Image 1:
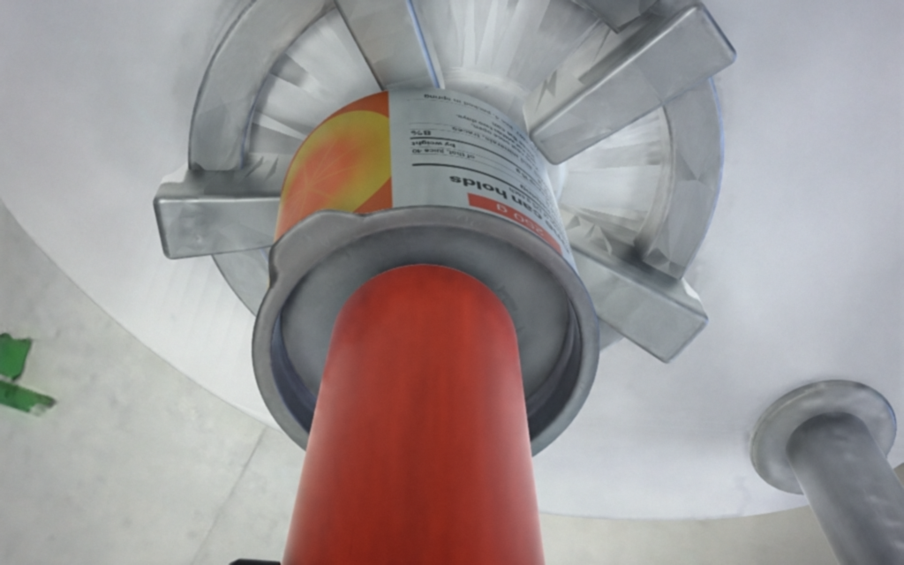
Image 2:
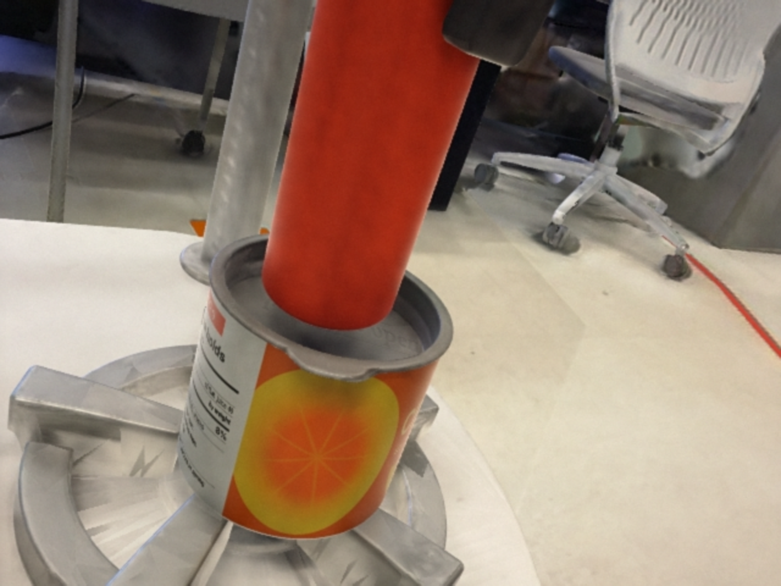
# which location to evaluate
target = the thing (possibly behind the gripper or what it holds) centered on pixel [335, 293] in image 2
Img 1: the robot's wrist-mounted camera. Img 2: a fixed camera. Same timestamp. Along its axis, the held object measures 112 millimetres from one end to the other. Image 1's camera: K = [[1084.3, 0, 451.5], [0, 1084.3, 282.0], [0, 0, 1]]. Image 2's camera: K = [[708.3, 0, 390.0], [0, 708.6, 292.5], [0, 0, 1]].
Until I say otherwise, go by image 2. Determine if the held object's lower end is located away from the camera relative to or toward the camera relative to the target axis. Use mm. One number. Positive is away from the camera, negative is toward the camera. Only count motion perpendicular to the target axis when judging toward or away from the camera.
-5
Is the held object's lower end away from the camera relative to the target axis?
No
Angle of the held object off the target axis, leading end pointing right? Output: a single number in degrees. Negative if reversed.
2
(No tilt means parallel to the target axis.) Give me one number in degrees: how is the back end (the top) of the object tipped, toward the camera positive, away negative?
+7°
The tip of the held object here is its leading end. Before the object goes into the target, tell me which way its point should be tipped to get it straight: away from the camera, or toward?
Toward
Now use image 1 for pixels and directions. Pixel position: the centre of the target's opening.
[427, 359]
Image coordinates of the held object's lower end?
[424, 345]
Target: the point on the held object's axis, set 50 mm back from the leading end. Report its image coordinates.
[416, 512]
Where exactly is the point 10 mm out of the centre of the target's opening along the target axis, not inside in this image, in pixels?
[428, 391]
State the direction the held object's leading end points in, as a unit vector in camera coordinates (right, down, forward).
[0.00, -0.43, 0.90]
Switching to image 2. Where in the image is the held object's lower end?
[327, 289]
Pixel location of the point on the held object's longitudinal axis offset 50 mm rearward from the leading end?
[378, 108]
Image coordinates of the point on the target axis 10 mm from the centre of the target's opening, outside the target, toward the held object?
[346, 261]
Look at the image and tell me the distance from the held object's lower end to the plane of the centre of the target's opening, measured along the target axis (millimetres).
3 mm
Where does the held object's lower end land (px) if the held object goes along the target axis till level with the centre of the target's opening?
[324, 299]
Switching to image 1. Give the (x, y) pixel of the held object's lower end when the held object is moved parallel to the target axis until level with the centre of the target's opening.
[424, 335]
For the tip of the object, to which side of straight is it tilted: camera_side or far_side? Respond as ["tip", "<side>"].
["tip", "far_side"]
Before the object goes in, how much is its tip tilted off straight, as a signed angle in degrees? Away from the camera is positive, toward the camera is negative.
+7°
